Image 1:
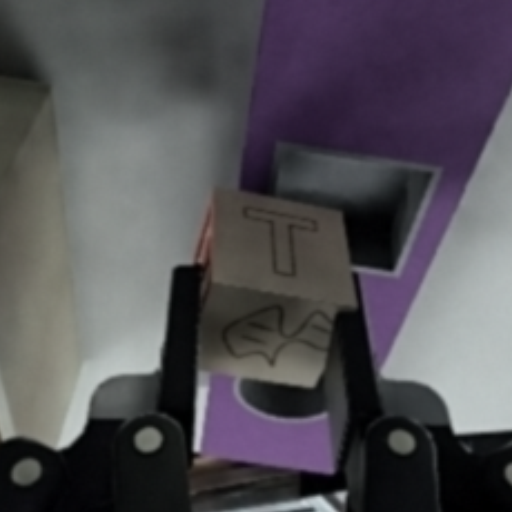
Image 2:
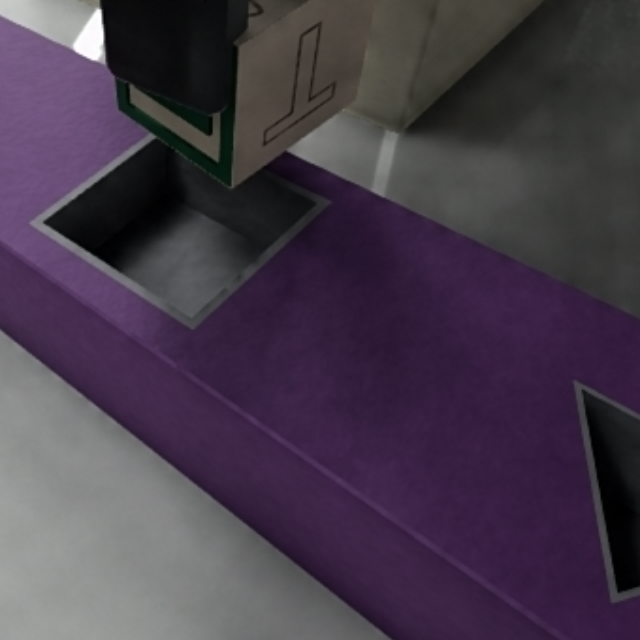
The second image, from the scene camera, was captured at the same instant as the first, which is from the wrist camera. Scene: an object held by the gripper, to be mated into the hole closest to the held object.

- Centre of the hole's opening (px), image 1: x=342, y=215
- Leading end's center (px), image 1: x=262, y=243
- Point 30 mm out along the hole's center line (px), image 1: x=343, y=306
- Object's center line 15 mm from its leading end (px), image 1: x=263, y=289
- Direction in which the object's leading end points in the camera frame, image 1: [-0.01, -0.72, 0.69]
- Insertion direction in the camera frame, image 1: [0.09, -0.73, 0.68]
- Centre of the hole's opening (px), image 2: x=178, y=212
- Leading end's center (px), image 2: x=233, y=106
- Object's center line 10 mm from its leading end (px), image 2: x=235, y=61
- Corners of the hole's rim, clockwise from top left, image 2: x=41, y=222, x=168, y=127, x=317, y=203, x=190, y=319
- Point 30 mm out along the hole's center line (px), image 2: x=185, y=69
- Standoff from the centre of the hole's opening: 1.09 cm
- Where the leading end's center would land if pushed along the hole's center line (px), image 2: x=228, y=153
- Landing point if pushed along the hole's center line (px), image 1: x=265, y=213
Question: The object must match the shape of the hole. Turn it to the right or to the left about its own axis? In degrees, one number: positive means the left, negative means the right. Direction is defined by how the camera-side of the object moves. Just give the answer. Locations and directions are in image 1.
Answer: 8
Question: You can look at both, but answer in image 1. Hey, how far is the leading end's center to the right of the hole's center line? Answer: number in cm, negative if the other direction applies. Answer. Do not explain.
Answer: -1.91
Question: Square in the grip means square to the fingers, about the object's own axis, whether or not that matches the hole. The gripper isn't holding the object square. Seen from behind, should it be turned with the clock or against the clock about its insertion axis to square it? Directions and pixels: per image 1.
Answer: It should be turned against the clock.
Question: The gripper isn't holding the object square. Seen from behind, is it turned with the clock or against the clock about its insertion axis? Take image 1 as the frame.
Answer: It's turned with the clock.
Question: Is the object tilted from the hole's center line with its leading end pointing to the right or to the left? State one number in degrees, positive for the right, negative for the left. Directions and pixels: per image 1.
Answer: -6
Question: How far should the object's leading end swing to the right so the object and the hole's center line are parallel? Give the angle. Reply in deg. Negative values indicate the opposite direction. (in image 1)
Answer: 6
